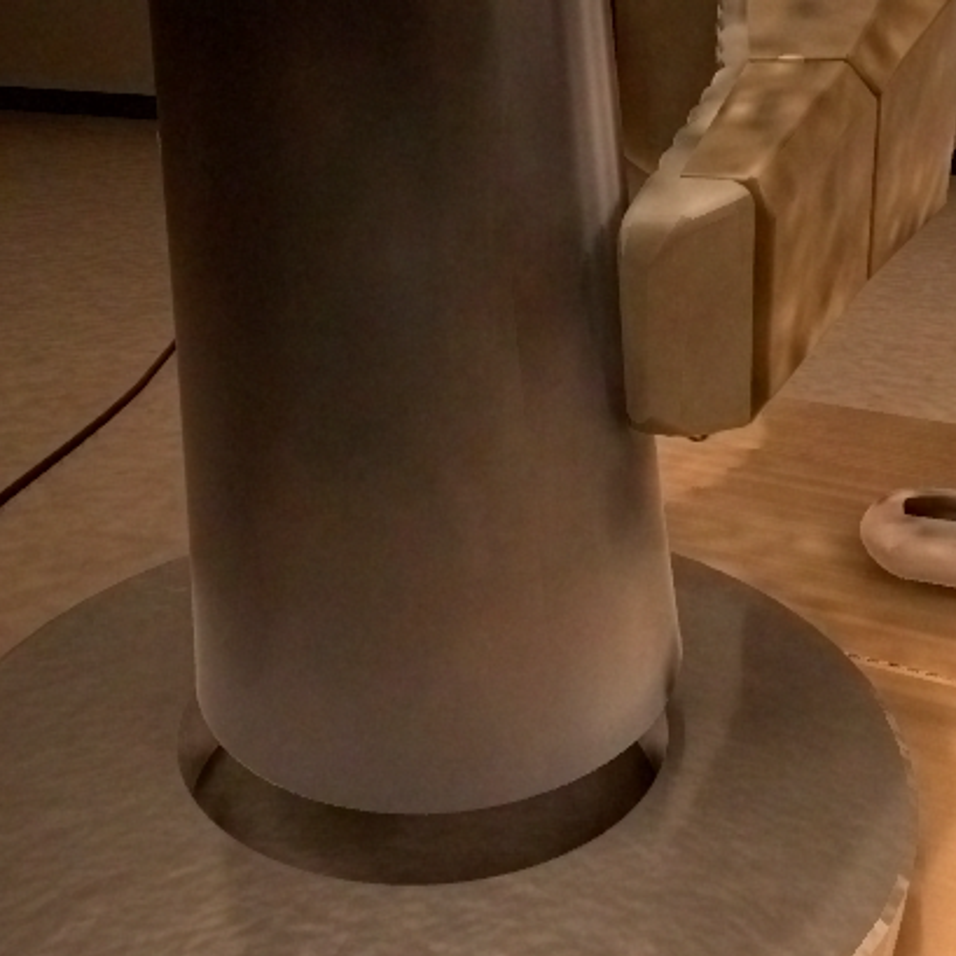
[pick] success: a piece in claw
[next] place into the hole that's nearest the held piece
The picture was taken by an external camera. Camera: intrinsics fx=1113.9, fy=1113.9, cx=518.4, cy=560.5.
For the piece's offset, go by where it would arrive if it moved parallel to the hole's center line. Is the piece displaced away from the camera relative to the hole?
Yes
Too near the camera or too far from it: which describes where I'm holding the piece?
Too far from it.
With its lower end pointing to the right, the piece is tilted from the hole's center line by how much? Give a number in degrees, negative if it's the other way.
3
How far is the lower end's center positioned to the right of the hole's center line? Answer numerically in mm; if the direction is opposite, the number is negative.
3
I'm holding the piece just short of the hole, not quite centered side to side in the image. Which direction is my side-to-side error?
Rightward.
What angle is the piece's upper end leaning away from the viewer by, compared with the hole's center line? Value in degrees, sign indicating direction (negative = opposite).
-4
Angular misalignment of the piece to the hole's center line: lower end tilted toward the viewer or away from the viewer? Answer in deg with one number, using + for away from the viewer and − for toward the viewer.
4
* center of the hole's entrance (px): (426, 712)
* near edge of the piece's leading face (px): (447, 817)
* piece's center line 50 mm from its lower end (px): (414, 341)
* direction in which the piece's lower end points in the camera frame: [0.03, 0.85, 0.53]
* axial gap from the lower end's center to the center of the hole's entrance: 10 mm
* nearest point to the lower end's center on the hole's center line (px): (424, 656)
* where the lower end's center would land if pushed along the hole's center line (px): (441, 699)
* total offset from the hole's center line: 4 mm
